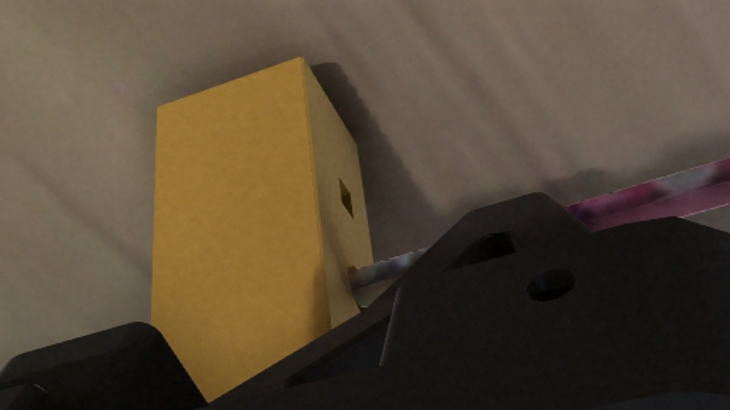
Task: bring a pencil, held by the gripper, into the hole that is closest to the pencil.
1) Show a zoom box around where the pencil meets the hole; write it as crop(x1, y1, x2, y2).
crop(290, 210, 440, 360)
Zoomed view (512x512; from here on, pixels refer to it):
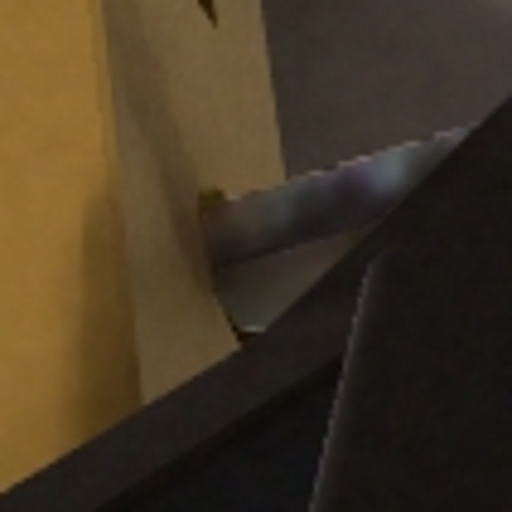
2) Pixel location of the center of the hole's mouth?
(231, 267)
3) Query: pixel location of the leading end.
(227, 268)
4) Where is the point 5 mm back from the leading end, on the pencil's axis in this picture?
(313, 243)
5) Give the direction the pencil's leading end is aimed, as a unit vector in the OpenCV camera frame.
[-0.90, 0.29, 0.32]
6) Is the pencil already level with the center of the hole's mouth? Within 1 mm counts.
Yes
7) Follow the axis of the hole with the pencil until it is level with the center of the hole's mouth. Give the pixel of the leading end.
(209, 273)
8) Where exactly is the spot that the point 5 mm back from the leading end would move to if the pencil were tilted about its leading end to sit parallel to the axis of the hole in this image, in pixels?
(316, 243)
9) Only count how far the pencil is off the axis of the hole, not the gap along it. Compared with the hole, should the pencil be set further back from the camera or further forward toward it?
Further back
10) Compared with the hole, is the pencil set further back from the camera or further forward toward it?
Further forward
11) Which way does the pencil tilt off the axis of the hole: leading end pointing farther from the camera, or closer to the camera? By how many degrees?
Farther, 6°
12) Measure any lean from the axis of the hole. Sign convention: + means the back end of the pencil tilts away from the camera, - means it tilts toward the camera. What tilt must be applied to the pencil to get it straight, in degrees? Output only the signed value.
+6
